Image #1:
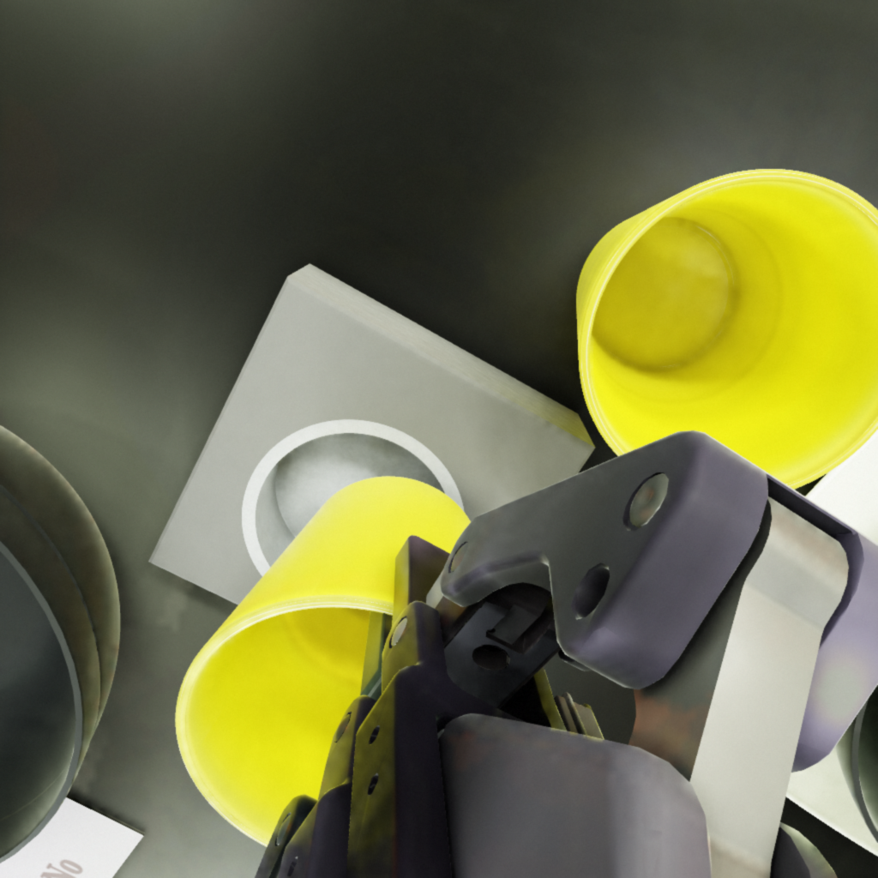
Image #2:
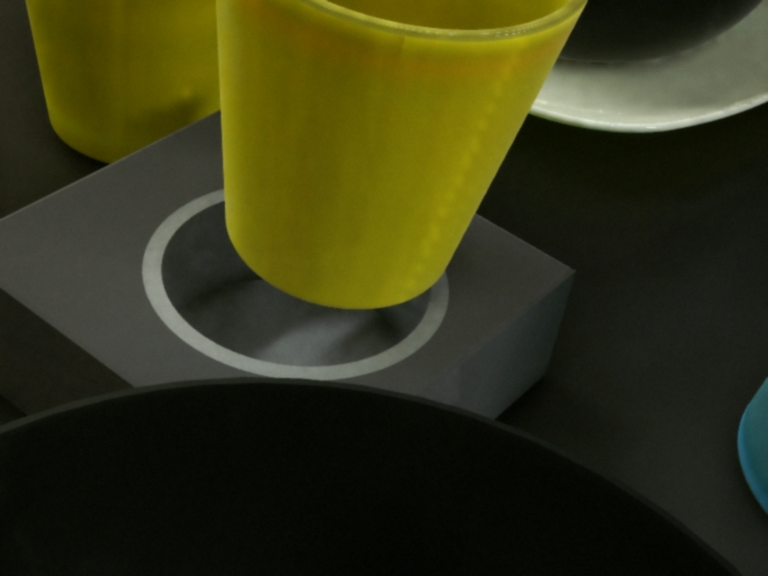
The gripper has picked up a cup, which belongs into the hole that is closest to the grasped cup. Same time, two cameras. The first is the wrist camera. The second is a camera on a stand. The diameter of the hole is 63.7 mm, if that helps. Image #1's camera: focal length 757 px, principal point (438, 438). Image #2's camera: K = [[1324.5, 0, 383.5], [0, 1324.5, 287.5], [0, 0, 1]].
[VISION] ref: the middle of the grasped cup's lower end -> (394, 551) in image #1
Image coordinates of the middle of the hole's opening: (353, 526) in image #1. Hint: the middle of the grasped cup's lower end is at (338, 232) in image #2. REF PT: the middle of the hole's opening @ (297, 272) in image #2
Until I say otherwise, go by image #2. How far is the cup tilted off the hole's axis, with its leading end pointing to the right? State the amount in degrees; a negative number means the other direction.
-3.4
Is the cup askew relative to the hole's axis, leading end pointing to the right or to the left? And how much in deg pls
left, 3.4 degrees
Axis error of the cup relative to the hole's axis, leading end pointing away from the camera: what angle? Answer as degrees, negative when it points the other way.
2.9
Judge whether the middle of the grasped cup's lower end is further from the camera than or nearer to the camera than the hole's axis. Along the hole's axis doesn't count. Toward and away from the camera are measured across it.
further
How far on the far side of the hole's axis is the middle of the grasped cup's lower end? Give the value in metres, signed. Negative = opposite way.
0.0124
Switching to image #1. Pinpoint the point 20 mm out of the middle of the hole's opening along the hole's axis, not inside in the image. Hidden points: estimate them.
(344, 555)
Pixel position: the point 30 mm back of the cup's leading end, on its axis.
(381, 606)
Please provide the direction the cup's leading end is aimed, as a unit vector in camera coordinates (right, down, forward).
[0.07, -0.38, 0.92]
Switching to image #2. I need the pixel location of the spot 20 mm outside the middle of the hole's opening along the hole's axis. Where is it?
(306, 205)
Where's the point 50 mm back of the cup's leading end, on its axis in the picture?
(377, 61)
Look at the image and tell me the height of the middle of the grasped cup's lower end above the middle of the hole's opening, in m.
0.0039 m
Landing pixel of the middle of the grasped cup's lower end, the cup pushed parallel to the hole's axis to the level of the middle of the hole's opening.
(336, 245)
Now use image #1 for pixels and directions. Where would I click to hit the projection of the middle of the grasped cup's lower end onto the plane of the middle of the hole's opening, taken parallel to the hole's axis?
(395, 545)
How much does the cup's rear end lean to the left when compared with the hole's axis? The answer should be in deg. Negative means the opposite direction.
1.6
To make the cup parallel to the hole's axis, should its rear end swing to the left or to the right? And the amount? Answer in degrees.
right, 1.6 degrees
